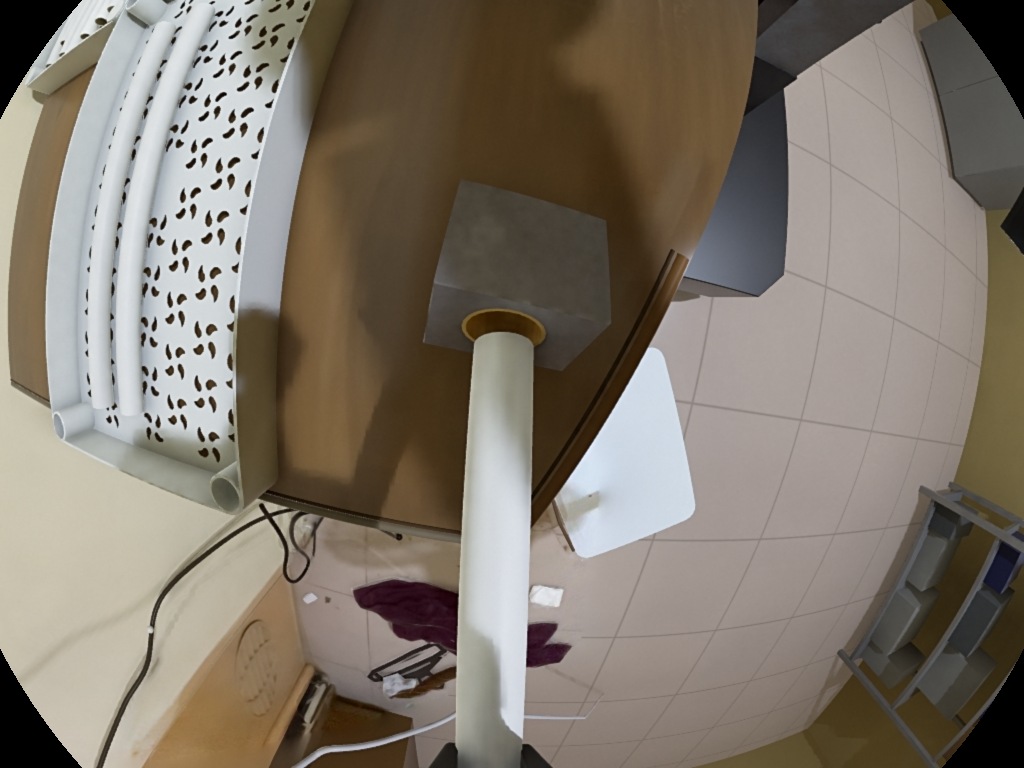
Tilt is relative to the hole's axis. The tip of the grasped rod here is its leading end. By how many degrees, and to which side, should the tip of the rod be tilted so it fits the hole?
3° to the right
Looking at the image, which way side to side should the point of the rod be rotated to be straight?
Right
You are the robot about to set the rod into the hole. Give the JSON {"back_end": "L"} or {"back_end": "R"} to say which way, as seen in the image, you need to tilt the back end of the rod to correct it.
{"back_end": "L"}
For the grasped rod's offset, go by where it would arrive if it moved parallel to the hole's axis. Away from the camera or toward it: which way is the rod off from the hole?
away
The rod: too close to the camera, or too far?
Too far
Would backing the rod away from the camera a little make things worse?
Yes
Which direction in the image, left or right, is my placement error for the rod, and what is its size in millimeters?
Right, 0.6 mm
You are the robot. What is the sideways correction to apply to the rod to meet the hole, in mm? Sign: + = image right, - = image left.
-0.6 mm
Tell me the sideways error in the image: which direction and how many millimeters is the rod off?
Right, 0.6 mm
